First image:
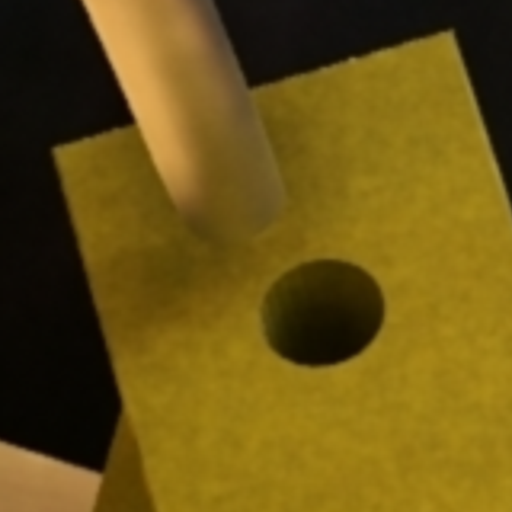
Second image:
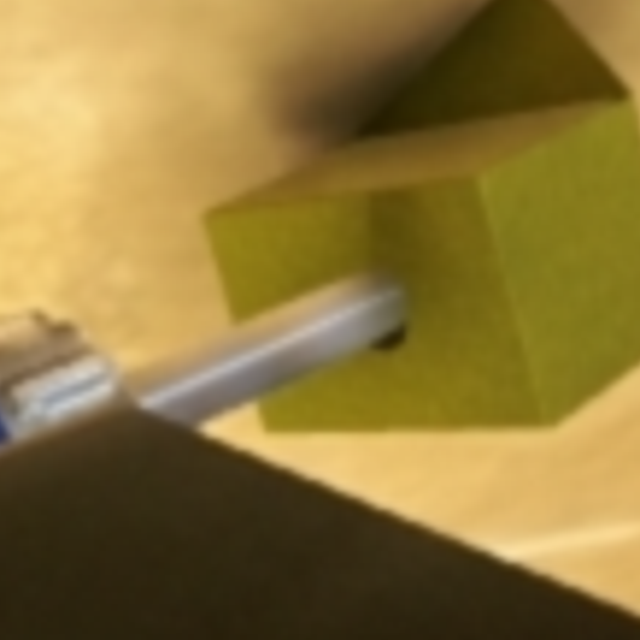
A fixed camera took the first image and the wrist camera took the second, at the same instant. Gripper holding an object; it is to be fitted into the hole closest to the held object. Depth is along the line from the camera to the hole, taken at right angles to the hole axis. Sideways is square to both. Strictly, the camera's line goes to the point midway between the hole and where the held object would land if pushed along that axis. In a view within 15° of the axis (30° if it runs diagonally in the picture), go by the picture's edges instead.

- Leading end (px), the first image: (232, 200)
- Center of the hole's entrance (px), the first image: (322, 312)
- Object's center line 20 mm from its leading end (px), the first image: (172, 58)
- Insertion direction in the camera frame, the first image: [0.16, 0.54, 0.83]
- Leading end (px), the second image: (381, 300)
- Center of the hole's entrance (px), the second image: (376, 315)
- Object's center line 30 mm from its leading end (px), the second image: (213, 376)
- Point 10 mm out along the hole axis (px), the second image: (328, 344)
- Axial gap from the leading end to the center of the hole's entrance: 6.8 mm
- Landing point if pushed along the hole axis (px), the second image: (414, 281)
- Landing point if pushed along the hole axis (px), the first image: (245, 247)
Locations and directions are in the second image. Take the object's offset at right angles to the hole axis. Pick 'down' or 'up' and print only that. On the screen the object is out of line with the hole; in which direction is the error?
up
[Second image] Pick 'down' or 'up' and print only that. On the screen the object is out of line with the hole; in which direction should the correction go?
down
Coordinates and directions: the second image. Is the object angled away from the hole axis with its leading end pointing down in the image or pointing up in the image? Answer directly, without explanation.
Down
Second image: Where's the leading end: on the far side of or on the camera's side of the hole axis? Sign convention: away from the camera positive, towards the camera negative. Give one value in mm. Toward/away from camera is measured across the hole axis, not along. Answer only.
-8.1
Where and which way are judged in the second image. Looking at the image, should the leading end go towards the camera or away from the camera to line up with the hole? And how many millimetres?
Away, 8.1 mm
